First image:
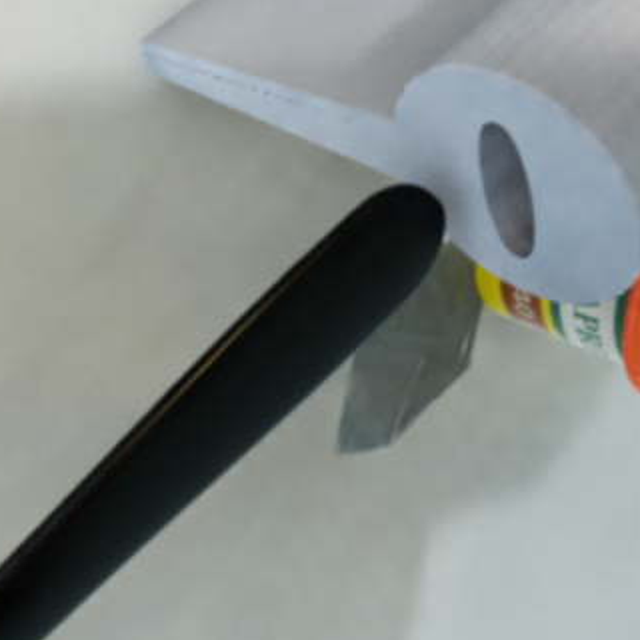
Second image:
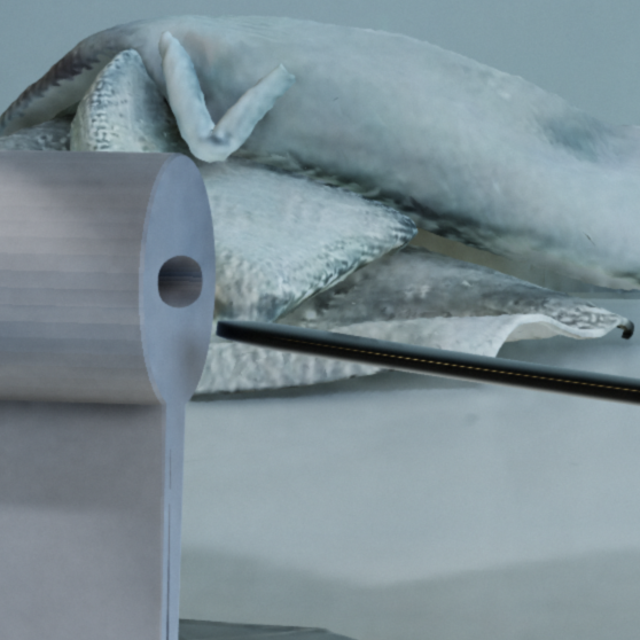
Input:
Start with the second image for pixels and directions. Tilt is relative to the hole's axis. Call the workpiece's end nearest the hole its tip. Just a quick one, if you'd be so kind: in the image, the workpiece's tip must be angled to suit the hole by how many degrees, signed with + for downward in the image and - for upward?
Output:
+7°

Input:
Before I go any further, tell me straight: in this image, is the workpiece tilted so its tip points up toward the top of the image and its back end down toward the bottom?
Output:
Yes

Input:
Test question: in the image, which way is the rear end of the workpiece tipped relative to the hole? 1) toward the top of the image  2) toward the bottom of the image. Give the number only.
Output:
2

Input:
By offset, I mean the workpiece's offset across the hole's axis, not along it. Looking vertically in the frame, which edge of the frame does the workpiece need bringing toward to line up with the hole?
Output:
The top edge

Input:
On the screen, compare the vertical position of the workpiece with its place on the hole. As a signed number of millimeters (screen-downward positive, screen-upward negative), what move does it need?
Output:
-6.6 mm

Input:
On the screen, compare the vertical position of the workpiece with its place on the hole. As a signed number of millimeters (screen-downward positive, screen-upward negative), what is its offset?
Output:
+6.6 mm

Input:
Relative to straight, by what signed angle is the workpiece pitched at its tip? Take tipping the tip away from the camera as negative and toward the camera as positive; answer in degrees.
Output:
+6°

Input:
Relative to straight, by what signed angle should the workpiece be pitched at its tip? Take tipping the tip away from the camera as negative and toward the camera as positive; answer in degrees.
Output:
-6°
